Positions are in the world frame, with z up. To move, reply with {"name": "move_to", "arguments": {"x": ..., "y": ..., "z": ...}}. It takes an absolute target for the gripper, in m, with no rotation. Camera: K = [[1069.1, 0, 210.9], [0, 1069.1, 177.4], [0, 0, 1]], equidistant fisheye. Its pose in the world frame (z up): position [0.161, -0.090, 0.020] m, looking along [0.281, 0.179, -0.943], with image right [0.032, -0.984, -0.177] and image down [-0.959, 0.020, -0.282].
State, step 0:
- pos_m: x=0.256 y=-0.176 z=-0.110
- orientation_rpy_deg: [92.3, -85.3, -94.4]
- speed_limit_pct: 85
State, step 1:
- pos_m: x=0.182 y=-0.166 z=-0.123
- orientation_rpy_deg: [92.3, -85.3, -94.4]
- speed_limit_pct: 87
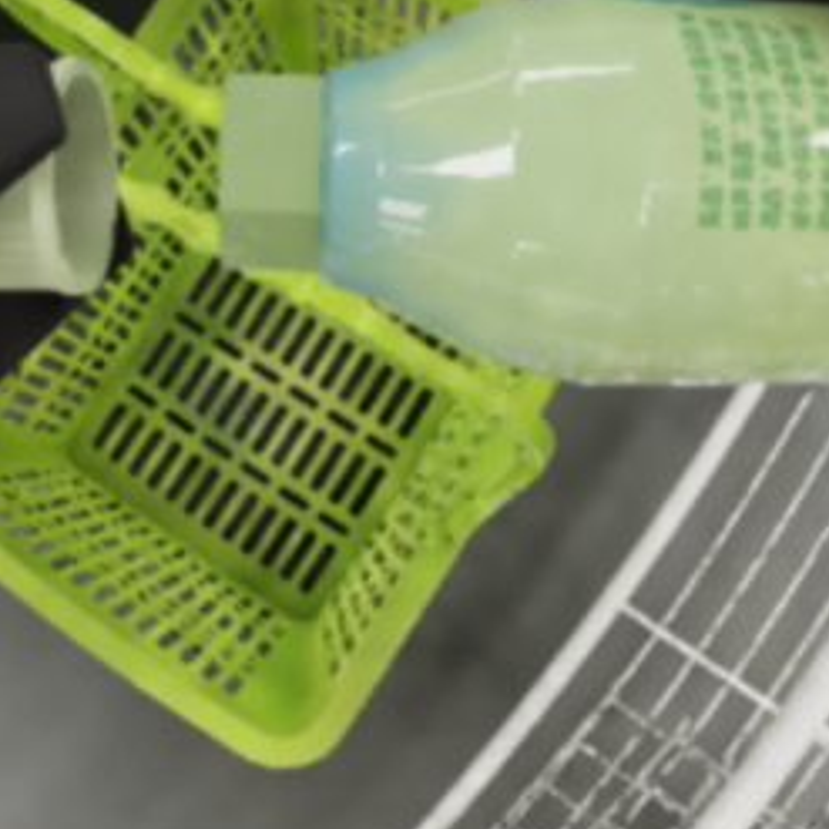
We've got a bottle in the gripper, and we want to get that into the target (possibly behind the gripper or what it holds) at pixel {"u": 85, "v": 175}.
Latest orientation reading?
[92.3, -85.3, -94.4]

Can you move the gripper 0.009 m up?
{"name": "move_to", "arguments": {"x": 0.182, "y": -0.166, "z": -0.114}}
